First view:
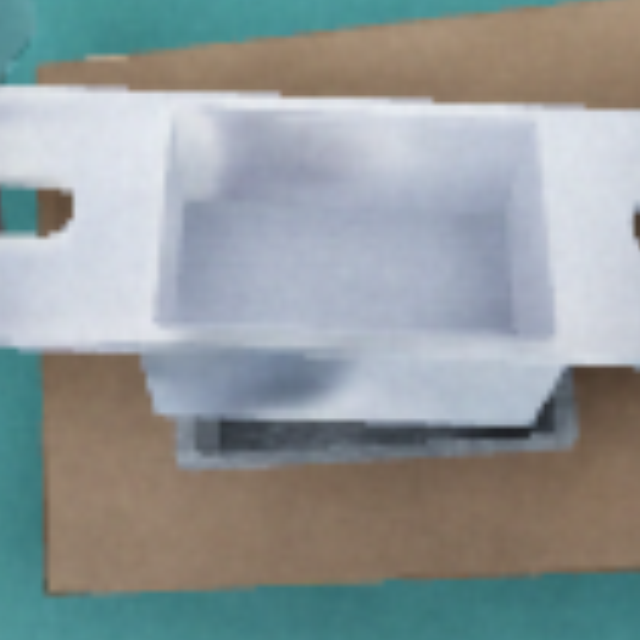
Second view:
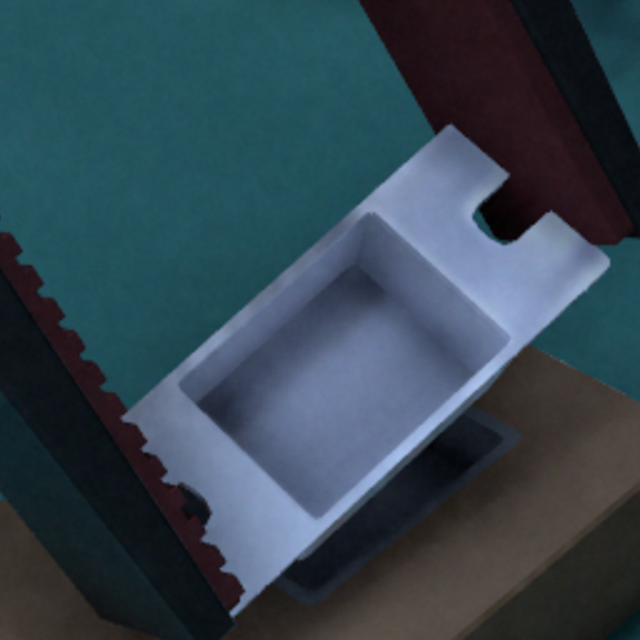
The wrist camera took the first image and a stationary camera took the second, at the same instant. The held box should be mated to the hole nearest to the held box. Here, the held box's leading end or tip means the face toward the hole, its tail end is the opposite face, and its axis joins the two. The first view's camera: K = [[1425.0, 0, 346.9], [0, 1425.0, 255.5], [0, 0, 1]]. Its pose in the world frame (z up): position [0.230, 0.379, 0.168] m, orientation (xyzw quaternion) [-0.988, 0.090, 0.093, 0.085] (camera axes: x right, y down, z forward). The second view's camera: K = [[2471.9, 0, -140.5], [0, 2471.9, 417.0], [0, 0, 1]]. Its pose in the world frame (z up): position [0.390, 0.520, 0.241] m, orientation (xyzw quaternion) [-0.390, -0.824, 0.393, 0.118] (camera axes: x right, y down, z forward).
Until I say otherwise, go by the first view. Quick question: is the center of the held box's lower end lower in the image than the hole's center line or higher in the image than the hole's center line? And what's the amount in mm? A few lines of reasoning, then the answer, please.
Leading end at x=344, y=309, hole at x=363, y=313
Gap along the axis ≈ 9.1 mm
Pushed straight in, it lands at x=363, y=320
Its miss has a component of 6.6 px toward the bottom of the picture
Scale that way ≈ 10.37 px/mm
Offset = 6.6 / 10.37 = 0.6 mm
Answer: Lower, 0.6 mm
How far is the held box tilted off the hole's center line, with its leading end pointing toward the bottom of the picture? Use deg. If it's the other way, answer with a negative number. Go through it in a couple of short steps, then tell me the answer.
Leading end at x=344, y=309
10 mm back along its center line: x=352, y=248
If it were straight, that would be at x=320, y=295
The difference has a component of 48.7 px toward the top of the picture
At about 11.86 px/mm, that's 48.7 / 11.86 = 4.1 mm
Its tail end leans asin(4.1 / 10) = 24° that way, so its leading end points toward the bottom of the picture
Answer: 24
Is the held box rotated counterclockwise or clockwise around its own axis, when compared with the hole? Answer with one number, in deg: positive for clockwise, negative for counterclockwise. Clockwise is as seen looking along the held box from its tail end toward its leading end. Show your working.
Across its leading end, its midline runs from x=161, y=303 to x=525, y=315
Matched to the hole, that would run from x=161, y=307 to x=524, y=311
So it's rolled about 1° clockwise
Answer: 1
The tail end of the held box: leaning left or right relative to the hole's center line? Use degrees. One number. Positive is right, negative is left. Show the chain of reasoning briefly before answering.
Leading end at x=344, y=309
10 mm back along its center line: x=352, y=248
If it were straight, that would be at x=320, y=295
The difference has a component of 28.9 px right
At about 11.73 px/mm, that's 28.9 / 11.73 = 2.5 mm
Its tail end leans asin(2.5 / 10) = 14° that way, so its leading end points left
Answer: 14
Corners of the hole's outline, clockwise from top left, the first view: x=185, y=202, x=536, y=168, x=556, y=434, x=194, y=456
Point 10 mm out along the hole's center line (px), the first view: x=342, y=301
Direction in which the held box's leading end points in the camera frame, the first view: [-0.07, 0.55, 0.84]
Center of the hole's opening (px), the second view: x=329, y=464
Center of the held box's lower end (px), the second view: x=326, y=406
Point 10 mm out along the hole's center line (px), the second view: x=330, y=402
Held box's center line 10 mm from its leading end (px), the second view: x=338, y=375
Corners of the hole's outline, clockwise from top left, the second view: x=151, y=491, x=343, y=348, x=506, y=438, x=312, y=594
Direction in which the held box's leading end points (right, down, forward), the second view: [0.04, 0.34, 0.94]
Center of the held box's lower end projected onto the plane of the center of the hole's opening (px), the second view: x=325, y=462
